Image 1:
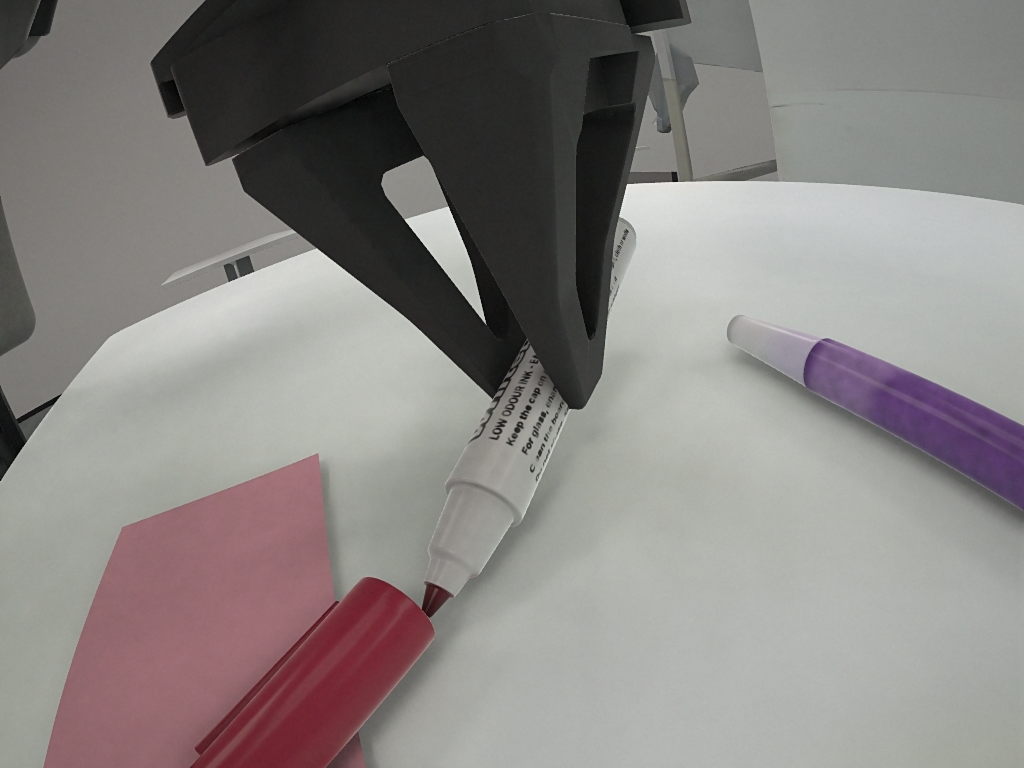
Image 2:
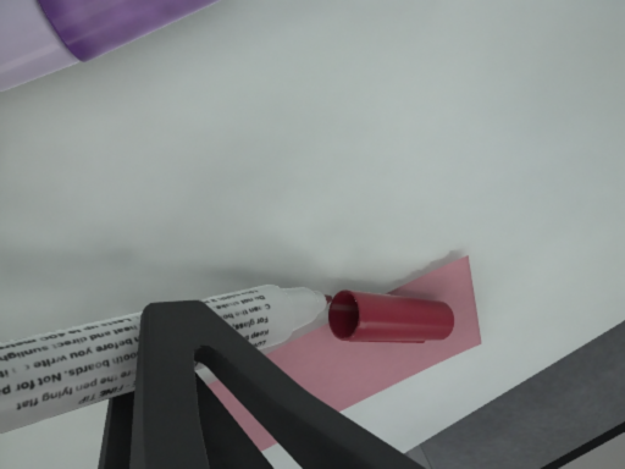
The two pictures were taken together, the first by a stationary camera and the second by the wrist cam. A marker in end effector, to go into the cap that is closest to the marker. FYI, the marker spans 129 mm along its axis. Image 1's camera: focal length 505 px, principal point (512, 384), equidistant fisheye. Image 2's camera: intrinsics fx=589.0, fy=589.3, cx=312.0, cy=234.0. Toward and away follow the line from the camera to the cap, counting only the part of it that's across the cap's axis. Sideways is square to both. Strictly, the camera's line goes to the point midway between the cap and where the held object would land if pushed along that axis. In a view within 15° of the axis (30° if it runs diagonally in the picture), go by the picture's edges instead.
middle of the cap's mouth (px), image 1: (396, 609)
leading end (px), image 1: (423, 619)
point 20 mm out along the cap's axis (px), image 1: (460, 533)
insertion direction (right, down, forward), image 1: [-0.47, 0.46, -0.76]
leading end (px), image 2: (332, 297)
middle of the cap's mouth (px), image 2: (343, 315)
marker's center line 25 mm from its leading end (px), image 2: (274, 313)
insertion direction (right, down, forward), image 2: [0.80, 0.12, 0.59]
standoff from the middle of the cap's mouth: 2.9 mm
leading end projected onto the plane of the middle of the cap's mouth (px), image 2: (339, 298)
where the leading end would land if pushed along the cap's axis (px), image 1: (414, 631)
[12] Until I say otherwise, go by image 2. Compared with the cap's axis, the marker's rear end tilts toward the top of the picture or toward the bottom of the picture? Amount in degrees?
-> 13.0 degrees down
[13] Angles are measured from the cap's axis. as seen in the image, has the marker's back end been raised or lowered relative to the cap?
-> it's been lowered.
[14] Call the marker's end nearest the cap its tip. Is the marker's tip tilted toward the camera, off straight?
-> No.
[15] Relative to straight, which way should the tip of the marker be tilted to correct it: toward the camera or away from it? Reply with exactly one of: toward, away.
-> toward
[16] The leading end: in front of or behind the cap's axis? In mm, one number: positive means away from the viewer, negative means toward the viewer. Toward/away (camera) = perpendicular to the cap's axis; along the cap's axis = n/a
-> 2.4
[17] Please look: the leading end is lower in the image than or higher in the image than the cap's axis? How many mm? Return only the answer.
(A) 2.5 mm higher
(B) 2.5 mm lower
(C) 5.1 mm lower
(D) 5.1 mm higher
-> D
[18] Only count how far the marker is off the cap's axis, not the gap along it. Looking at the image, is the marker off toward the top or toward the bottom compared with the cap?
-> It's off toward the top of the image.
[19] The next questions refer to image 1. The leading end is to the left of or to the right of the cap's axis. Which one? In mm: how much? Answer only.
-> 4.6 mm right
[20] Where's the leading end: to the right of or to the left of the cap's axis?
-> right
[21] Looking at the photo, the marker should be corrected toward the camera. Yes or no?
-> Yes
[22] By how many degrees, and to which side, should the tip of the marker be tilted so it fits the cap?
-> 11.0° to the left
